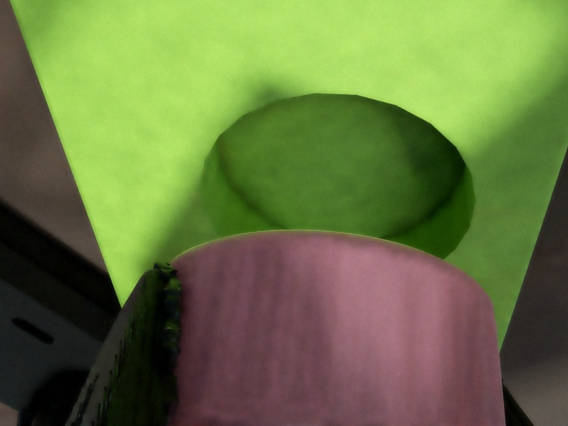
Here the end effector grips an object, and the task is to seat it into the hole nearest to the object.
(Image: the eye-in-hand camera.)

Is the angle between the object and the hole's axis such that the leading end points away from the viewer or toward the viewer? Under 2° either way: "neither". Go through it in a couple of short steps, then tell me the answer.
Leading end at (322,298)
10 mm back along its center line: (317,359)
If it were straight, that would be at (316,352)
The difference has a component of 9.6 px away from the viewer
At about 3.56 px/mm, that's 9.6 / 3.56 = 2.7 mm
Its rear end leans asin(2.7 / 10) = 16° that way, so its leading end points toward the viewer
Answer: toward
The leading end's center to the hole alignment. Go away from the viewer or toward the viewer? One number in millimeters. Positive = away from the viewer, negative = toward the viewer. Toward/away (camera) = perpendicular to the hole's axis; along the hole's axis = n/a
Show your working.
Leading end at (322,298), hole at (334,205)
Gap along the axis ≈ 26.8 mm
Pushed straight in, it lands at (333,186)
Its miss has a component of 19.2 px toward the viewer
Scale that way ≈ 3.6 px/mm
Offset = 19.2 / 3.6 = 5.3 mm
Answer: +5.3
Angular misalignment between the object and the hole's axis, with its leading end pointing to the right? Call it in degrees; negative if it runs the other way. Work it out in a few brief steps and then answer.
Leading end at (322,298)
10 mm back along its center line: (317,359)
If it were straight, that would be at (316,352)
The difference has a component of 1.9 px to the right
At about 6.54 px/mm, that's 1.9 / 6.54 = 0.3 mm
Its rear end leans asin(0.3 / 10) = 2° that way, so its leading end points to the left
Answer: -2
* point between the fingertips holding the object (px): (313,327)
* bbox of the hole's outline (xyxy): [200, 92, 475, 290]
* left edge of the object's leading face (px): (165,284)
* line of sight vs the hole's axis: 45°
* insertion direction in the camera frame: [0.12, -0.65, 0.75]
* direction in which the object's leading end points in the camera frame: [0.09, -0.83, 0.55]
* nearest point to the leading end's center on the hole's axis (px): (323,317)
